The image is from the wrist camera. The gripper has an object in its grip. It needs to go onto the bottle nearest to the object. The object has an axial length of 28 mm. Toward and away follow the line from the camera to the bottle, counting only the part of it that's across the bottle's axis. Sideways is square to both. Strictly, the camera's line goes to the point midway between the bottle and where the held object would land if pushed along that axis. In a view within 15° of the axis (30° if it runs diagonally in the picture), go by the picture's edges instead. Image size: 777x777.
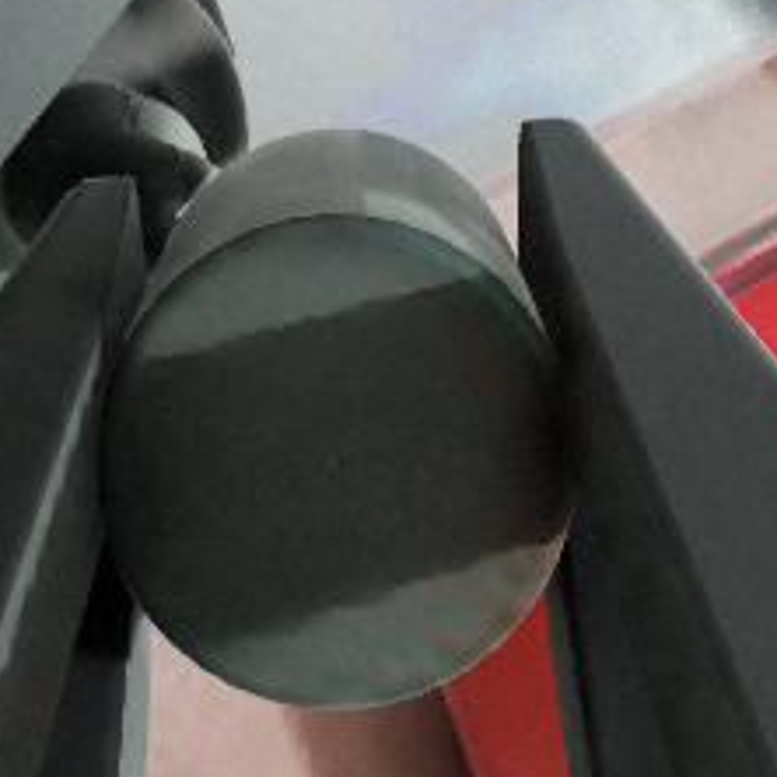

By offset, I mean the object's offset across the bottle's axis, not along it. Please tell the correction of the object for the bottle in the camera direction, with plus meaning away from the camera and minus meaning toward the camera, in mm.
-0.6 mm
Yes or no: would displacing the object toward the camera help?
Yes
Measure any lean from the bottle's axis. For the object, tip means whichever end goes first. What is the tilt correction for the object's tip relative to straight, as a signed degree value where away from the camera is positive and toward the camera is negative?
-20°
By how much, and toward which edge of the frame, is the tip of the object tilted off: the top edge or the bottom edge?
11° toward the top edge
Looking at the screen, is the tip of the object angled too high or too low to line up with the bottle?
Too high
